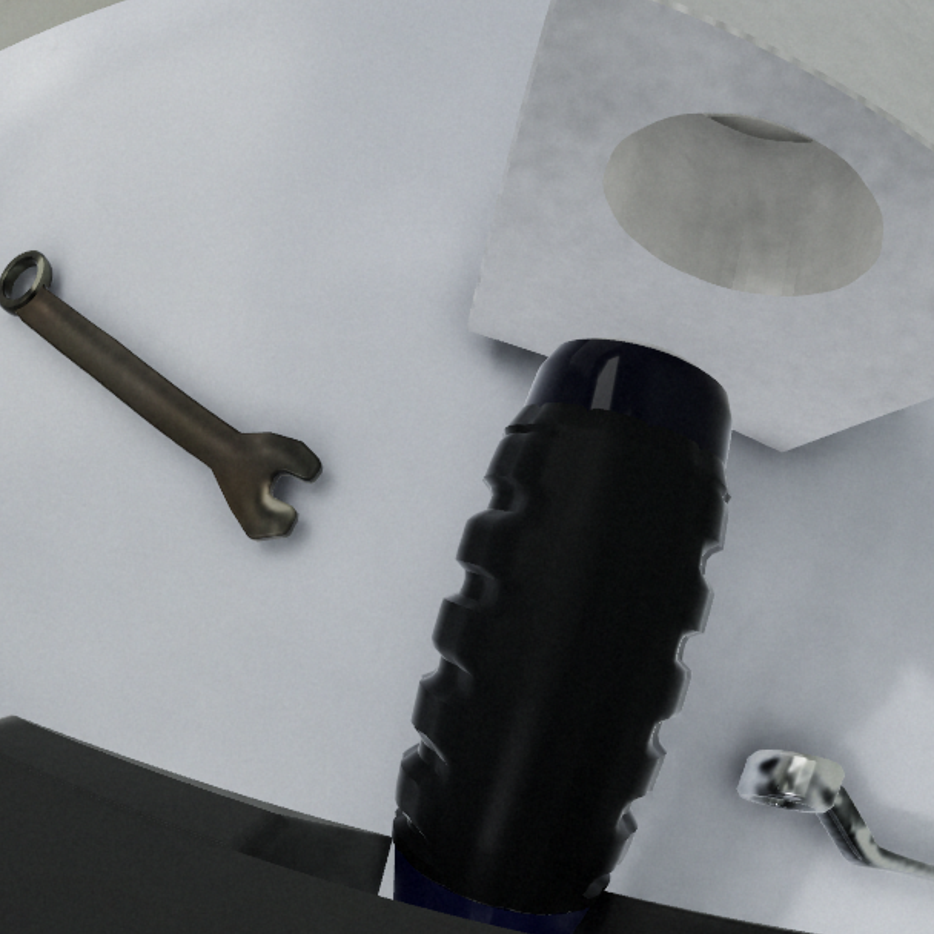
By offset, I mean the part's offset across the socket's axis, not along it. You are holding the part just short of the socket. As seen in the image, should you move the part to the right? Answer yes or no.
Yes

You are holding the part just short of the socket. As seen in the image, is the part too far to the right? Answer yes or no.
No

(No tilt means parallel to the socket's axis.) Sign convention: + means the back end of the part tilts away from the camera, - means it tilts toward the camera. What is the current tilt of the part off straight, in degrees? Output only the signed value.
+5

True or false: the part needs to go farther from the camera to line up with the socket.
False
